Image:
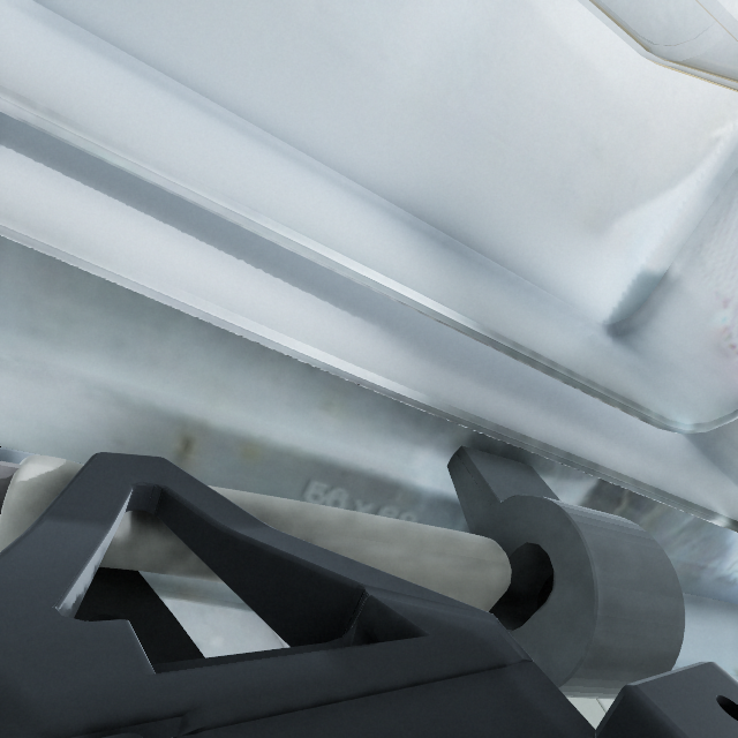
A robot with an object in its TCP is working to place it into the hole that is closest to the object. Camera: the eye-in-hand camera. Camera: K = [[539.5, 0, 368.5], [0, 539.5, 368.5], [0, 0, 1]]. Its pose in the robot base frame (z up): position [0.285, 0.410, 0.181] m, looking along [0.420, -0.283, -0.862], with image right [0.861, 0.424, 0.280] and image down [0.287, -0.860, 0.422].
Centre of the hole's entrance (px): (518, 587)
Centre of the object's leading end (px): (494, 583)
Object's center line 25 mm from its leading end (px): (419, 571)
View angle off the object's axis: 49.1°
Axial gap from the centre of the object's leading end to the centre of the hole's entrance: 2.0 mm
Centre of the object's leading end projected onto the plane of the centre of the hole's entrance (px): (499, 584)
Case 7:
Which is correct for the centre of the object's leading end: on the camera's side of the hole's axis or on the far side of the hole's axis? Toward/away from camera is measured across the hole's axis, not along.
Far side
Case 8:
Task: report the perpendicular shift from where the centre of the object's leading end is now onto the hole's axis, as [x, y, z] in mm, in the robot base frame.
[0.0, 4.7, 5.6]
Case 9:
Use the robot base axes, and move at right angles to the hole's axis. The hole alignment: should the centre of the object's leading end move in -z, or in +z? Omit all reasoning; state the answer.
+z
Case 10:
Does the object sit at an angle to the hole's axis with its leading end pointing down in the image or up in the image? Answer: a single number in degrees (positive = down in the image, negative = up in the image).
+0.2
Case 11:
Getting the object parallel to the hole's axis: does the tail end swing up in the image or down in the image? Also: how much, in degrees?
0.2° down
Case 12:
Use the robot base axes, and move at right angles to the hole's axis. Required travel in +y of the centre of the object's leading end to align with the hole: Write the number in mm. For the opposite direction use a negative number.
+4.7
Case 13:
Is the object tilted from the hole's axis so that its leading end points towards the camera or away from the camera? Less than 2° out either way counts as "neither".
neither
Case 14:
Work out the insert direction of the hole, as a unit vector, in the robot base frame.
[1.00, 0.00, 0.00]
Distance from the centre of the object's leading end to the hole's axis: 7.3 mm
